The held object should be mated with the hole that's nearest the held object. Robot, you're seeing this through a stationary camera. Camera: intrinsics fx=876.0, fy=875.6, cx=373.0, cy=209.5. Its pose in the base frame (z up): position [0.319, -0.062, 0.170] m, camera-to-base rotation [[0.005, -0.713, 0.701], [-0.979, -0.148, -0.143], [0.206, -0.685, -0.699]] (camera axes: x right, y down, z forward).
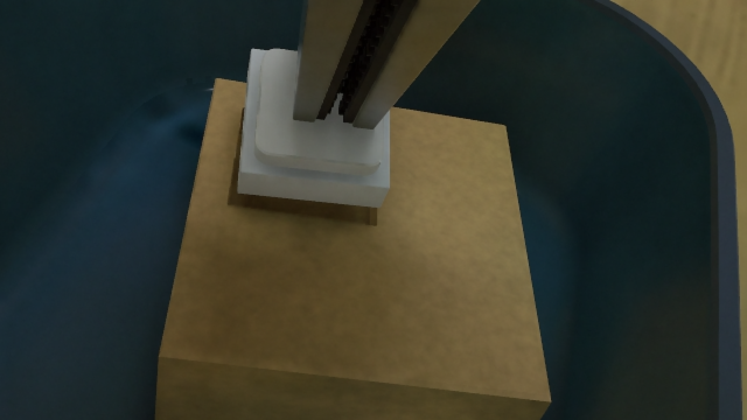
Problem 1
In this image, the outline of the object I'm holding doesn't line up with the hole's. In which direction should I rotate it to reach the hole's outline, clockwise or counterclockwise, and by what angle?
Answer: Clockwise, 3°.
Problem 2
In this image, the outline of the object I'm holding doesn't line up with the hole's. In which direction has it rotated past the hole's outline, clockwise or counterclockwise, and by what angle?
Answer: Counterclockwise, 3°.
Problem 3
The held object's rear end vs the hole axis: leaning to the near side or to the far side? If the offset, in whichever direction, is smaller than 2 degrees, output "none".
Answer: Near side
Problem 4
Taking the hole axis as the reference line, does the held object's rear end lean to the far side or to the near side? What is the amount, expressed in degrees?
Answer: Near side, 17 degrees
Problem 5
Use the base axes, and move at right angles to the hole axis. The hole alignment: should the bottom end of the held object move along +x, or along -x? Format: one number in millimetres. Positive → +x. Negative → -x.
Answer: 0
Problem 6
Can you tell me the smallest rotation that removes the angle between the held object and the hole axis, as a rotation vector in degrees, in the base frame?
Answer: [-1, 17, 0]
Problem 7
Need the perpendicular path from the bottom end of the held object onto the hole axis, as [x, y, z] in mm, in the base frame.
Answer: [0.0, 0.1, 0.0]
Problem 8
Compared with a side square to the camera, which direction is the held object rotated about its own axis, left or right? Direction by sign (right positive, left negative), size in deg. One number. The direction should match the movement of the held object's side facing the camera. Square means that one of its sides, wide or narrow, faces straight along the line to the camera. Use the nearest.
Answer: +11
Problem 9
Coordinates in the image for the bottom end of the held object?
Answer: [312, 139]
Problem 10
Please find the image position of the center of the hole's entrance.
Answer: [306, 164]
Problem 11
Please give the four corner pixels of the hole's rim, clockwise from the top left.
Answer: [242, 107], [376, 128], [377, 226], [226, 204]
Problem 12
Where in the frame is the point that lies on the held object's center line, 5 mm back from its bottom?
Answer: [315, 127]
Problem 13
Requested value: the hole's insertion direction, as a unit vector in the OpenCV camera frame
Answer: [-0.21, 0.69, 0.70]
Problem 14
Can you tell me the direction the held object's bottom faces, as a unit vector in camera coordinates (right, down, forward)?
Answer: [-0.21, 0.44, 0.87]
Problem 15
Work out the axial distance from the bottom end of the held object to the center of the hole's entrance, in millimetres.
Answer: 8 mm
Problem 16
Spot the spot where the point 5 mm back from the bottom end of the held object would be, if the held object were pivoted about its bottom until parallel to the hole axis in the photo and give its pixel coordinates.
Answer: [316, 122]
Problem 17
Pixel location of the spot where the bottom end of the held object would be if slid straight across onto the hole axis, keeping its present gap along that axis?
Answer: [312, 139]
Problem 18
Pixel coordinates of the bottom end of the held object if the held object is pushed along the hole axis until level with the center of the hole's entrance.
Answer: [307, 164]
